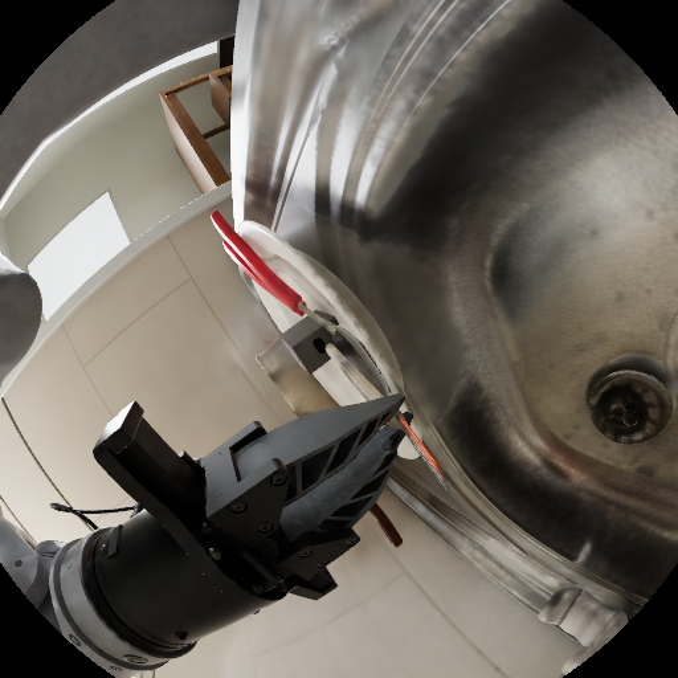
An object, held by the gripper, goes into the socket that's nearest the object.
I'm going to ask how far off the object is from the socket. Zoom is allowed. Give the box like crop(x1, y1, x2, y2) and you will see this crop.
crop(270, 290, 410, 430)
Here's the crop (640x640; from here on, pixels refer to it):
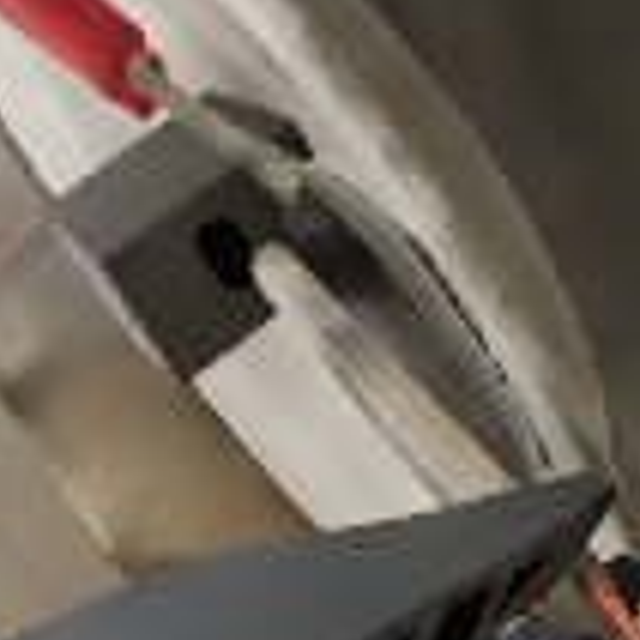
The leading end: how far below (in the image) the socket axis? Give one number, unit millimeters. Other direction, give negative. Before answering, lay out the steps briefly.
Leading end at (280, 276), socket at (228, 254)
Gap along the axis ≈ 18.9 mm
Pushed straight in, it lands at (234, 245)
Its miss has a component of 8.9 px toward the top of the picture
Scale that way ≈ 5.36 px/mm
Offset = 8.9 / 5.36 = 1.7 mm
So: -1.7
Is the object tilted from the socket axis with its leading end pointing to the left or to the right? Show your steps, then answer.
Leading end at (280, 276)
50 mm back along its center line: (384, 398)
If it were straight, that would be at (442, 385)
The difference has a component of 56.2 px to the left
At about 6.7 px/mm, that's 56.2 / 6.7 = 8.4 mm
Its rear end leans asin(8.4 / 50) = 10° that way, so its leading end points to the right
So: Right
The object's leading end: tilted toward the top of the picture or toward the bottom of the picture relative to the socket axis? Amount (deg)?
Up, 1 degree
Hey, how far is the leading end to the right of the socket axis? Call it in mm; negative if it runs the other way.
1.1
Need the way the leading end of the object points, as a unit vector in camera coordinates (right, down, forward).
[-0.29, -0.28, 0.91]
